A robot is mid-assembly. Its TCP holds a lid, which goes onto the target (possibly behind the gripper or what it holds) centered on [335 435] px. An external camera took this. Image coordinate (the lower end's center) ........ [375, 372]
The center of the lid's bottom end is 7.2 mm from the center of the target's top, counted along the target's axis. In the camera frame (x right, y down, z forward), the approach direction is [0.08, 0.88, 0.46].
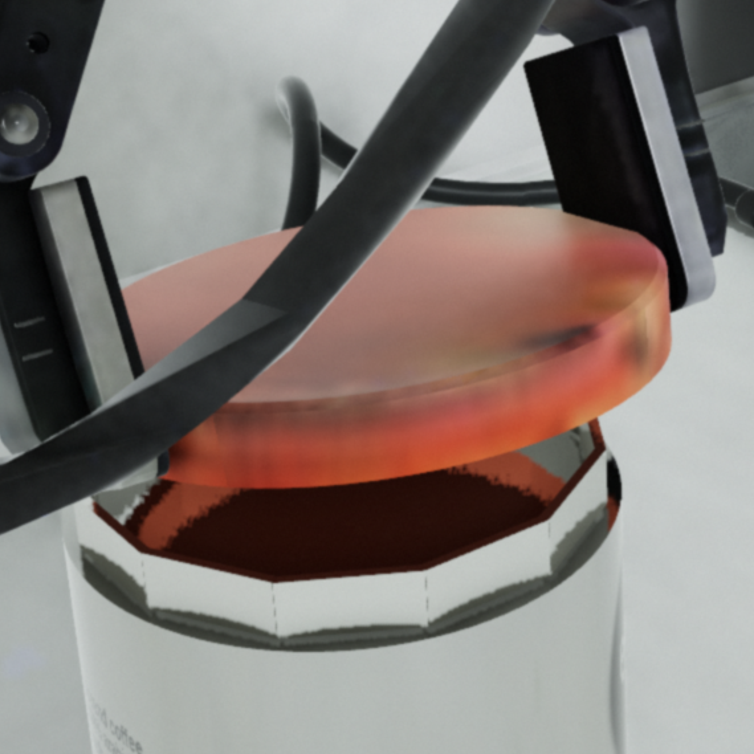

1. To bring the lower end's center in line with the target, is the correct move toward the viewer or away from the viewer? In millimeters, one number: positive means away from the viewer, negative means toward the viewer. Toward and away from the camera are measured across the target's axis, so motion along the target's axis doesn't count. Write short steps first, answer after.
Lower end at [375, 372], target at [335, 435]
Gap along the axis ≈ 7.2 mm
Pushed straight on, it lands at [378, 421]
Its miss has a component of 10.8 px away from the viewer
Scale that way ≈ 3.81 px/mm
Offset = 10.8 / 3.81 = 2.8 mm
Final answer: -2.8
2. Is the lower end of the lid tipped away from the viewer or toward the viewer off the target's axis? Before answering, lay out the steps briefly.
Lower end at [375, 372]
10 mm back along its center line: [363, 298]
If it were straight, that would be at [370, 302]
The difference has a component of 5.7 px away from the viewer
At about 3.55 px/mm, that's 5.7 / 3.55 = 1.6 mm
Its top leans asin(1.6 / 10) = 9° that way, so its lower end points toward the viewer
Final answer: Toward
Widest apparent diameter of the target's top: 532 px
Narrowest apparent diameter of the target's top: 262 px
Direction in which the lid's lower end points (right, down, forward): [0.16, 0.94, 0.31]
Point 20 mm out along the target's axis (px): [324, 296]
